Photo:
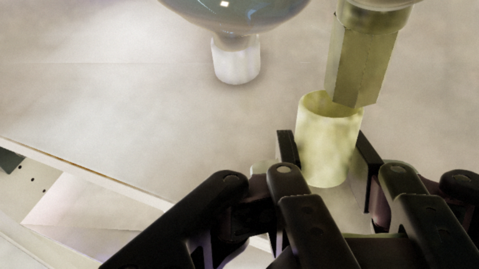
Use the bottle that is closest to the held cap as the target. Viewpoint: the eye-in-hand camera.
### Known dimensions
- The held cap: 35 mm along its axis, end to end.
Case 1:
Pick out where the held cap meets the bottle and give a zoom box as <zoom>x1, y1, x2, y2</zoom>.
<zoom>260, 10, 430, 180</zoom>
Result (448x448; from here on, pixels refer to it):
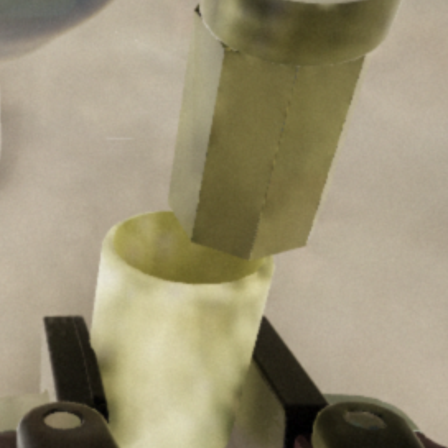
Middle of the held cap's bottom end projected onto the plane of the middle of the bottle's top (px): (195, 201)
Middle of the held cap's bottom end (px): (188, 245)
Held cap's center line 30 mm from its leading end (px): (163, 403)
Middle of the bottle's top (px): (244, 206)
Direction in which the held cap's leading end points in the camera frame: [-0.01, -0.82, -0.57]
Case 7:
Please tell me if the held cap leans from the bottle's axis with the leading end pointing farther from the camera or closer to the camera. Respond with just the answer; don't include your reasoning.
Farther
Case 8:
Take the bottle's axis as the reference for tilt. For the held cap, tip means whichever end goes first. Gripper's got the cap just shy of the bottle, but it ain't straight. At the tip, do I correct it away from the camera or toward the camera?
Toward
